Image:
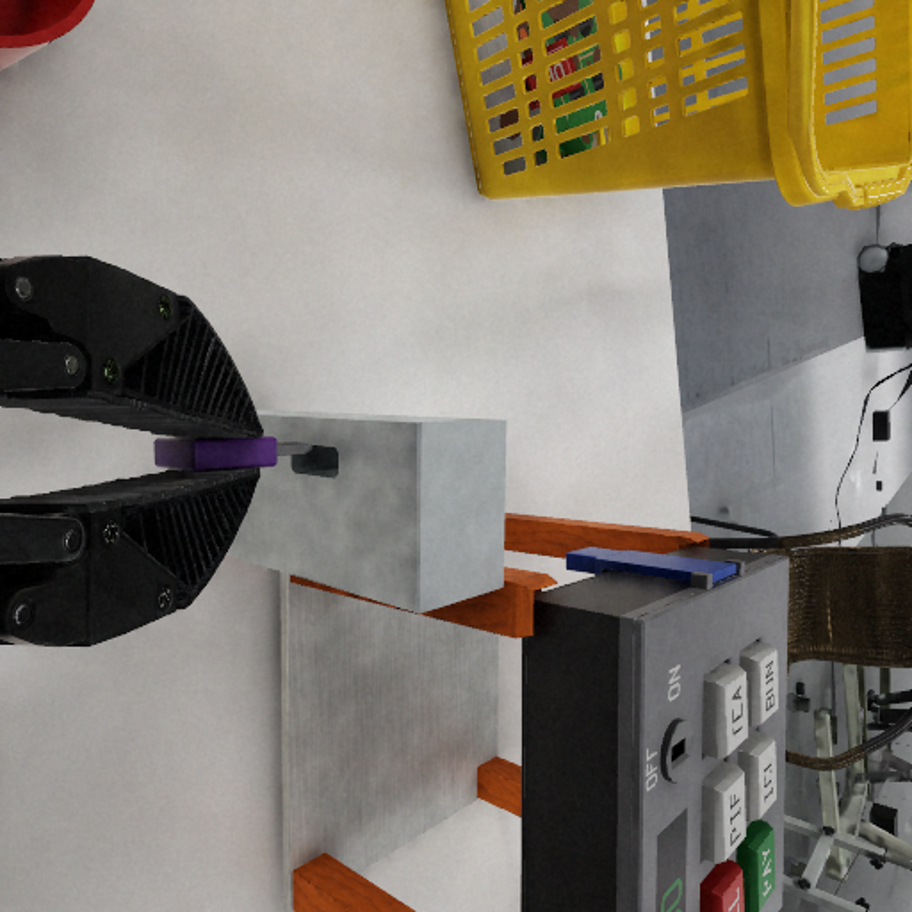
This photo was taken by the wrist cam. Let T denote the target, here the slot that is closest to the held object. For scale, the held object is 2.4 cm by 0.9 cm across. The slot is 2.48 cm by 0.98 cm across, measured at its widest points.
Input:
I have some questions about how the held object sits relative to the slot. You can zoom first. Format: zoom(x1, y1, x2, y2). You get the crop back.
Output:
zoom(100, 290, 380, 570)
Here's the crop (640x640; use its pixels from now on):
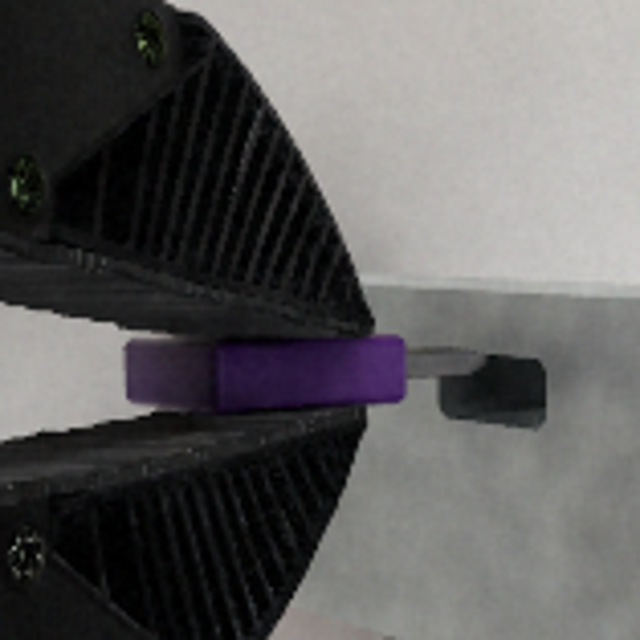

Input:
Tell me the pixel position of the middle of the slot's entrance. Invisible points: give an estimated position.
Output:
(490, 389)

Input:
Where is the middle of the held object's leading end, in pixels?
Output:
(472, 359)

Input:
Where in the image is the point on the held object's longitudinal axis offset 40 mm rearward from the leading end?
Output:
(203, 373)

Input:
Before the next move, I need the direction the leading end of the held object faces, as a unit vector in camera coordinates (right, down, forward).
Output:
[0.67, -0.05, 0.74]

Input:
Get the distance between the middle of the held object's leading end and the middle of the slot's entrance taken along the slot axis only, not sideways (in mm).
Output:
0.7 mm

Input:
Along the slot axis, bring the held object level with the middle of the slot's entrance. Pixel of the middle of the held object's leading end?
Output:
(476, 359)

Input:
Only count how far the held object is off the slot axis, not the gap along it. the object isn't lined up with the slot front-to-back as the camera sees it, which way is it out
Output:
back, away from the camera

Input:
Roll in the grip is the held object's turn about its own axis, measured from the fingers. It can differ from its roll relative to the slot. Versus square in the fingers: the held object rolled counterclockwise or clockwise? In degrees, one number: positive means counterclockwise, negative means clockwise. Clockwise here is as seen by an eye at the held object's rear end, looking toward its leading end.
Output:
-2

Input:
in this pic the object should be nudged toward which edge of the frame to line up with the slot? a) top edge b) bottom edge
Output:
b

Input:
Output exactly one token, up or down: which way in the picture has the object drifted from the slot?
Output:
up

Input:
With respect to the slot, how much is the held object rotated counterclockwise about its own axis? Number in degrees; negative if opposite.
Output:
+1

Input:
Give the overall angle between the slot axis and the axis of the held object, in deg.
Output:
0 degrees
